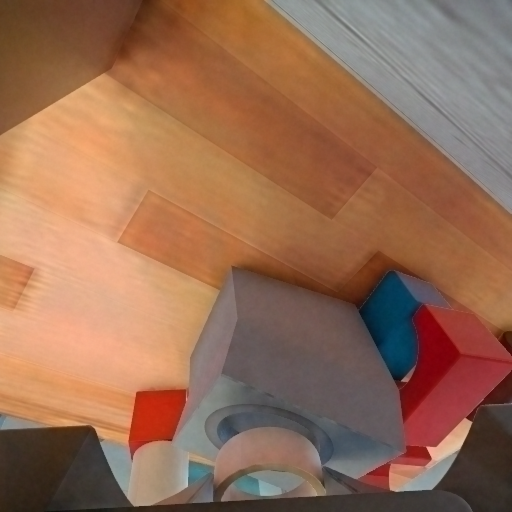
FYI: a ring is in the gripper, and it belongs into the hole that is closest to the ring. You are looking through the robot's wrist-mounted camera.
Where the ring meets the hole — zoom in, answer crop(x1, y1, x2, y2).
crop(170, 332, 350, 512)
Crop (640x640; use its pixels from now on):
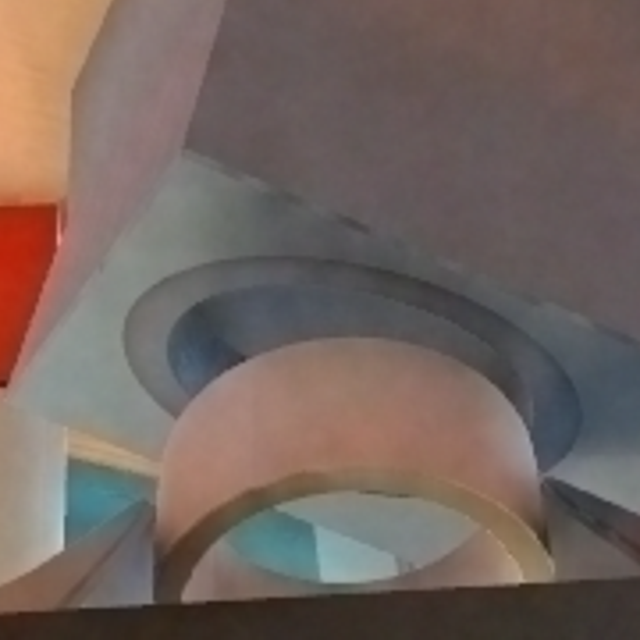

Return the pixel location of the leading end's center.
(347, 475)

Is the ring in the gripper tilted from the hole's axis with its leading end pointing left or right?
Left

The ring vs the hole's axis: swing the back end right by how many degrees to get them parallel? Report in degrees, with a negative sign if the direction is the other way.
-10

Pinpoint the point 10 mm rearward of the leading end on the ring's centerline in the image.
(352, 564)

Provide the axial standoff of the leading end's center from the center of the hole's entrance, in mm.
9.5

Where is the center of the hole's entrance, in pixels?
(346, 387)

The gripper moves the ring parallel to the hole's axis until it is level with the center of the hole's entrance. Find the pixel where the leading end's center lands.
(361, 387)

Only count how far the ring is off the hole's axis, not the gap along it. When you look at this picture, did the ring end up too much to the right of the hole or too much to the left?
right

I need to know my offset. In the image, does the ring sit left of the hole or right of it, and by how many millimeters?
Right of it, 1.6 mm

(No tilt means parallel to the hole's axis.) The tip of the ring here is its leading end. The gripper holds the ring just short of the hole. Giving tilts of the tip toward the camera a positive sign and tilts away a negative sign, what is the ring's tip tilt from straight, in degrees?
-17°

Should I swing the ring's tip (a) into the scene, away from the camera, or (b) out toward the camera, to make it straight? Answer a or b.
b
